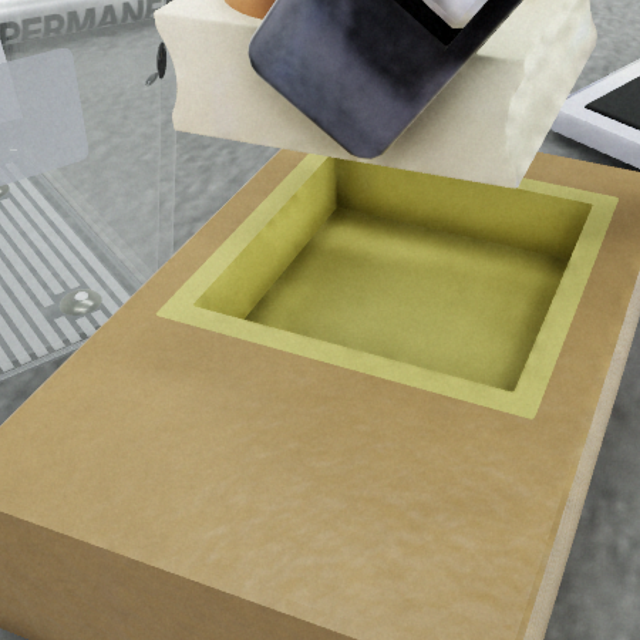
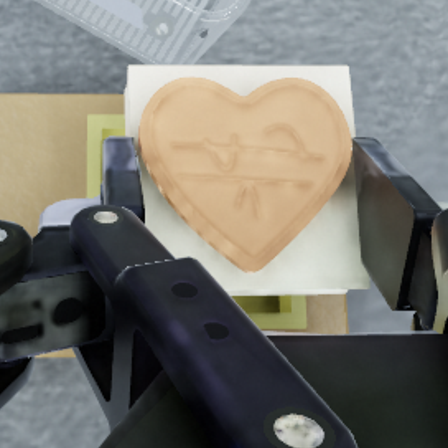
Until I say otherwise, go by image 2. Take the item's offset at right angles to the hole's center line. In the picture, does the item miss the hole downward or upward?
It misses upward in the picture.
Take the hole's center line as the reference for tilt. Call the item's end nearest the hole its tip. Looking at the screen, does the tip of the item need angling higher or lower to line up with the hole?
Higher
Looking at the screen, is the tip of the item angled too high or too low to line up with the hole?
Too low
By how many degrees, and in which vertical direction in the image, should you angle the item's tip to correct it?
2° up
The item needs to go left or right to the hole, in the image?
Left
